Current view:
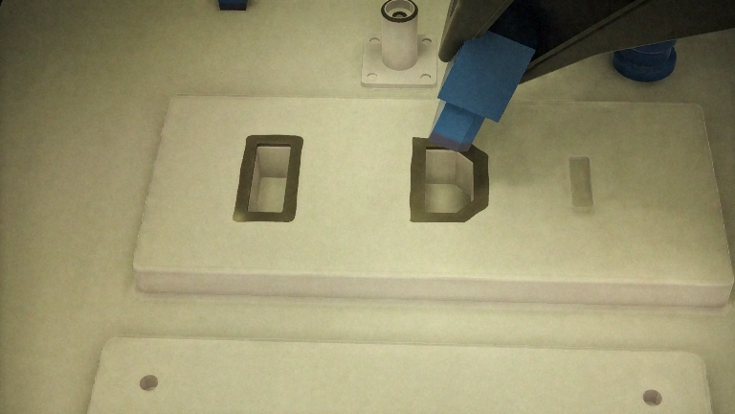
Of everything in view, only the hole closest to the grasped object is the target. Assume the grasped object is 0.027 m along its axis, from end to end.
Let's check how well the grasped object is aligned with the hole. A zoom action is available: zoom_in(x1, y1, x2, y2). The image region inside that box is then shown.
zoom_in(280, 0, 640, 360)
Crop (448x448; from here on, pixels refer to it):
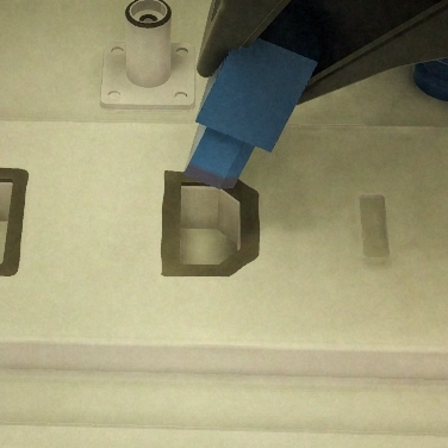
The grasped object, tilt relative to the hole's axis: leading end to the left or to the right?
Left
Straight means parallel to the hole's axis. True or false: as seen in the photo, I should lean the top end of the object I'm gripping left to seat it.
True
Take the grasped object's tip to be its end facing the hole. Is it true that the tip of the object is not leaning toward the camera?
No
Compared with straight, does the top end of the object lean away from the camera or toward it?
away
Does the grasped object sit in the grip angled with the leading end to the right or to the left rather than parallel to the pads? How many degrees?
1° left
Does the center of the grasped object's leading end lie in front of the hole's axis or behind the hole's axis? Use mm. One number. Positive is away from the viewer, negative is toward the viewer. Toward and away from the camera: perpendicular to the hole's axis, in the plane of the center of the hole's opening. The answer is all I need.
0
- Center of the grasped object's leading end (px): [214, 159]
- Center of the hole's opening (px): [210, 222]
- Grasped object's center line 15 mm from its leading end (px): [251, 82]
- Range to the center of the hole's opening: 25.4 cm
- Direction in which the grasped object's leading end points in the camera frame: [-0.35, 0.76, 0.55]
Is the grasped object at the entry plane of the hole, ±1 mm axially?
No
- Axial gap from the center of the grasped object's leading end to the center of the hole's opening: 15 mm
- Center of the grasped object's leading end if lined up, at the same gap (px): [212, 159]
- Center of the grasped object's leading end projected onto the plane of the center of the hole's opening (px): [211, 223]
